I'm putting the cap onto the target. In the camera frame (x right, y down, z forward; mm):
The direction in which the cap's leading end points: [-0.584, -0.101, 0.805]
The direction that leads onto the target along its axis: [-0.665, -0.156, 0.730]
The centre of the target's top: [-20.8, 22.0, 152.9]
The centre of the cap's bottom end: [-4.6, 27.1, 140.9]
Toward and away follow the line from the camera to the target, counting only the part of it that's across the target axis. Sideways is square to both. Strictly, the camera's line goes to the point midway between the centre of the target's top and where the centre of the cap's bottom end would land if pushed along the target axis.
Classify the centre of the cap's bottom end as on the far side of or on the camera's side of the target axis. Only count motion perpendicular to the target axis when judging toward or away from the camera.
Far side
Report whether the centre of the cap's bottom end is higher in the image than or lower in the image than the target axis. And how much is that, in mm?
0 mm
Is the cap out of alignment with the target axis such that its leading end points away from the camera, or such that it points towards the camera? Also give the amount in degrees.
Away, 7°
